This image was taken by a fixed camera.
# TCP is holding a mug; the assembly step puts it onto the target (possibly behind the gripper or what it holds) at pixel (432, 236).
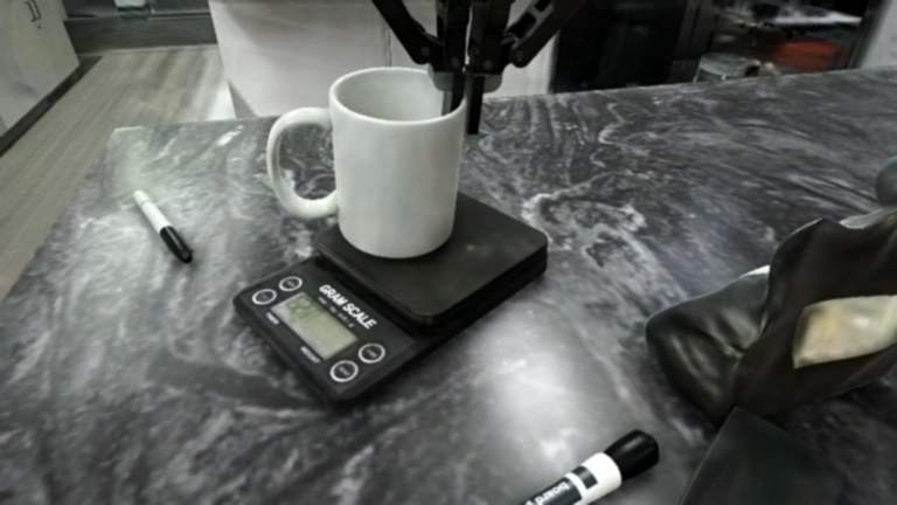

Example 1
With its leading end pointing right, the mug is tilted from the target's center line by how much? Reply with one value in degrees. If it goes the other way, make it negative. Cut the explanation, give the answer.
-3.9

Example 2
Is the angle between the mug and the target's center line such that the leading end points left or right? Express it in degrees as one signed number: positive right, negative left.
-3.9

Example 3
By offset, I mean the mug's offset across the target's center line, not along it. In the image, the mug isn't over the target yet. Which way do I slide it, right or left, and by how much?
Right, 24.9 mm

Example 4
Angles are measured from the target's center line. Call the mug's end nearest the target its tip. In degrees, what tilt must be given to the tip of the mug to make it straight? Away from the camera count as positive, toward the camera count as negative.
-4.7°
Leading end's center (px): (396, 223)
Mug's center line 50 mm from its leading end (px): (397, 160)
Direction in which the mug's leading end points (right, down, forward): [-0.08, 0.77, 0.64]
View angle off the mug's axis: 53.4°
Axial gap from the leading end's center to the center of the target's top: 0.0112 m
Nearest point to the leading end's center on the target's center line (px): (431, 223)
